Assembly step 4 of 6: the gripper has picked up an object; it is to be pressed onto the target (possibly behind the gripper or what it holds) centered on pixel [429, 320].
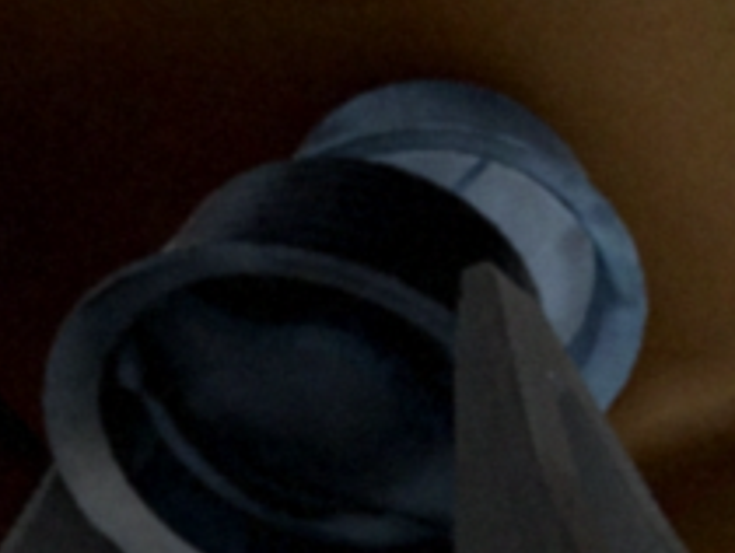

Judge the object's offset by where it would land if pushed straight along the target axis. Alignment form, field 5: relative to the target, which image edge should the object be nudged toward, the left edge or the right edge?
Right edge
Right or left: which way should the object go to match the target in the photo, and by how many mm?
Right, 12.7 mm
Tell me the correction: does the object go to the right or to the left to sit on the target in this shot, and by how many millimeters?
To the right, 12.7 millimeters
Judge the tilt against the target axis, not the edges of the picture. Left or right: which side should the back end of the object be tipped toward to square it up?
Right
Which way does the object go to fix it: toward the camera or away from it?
Away from the camera, 1.2 mm.
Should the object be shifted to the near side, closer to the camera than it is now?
No
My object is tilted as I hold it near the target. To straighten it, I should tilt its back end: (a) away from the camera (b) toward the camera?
b
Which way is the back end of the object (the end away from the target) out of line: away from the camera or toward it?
Away from the camera
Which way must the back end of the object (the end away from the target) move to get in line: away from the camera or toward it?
Toward it
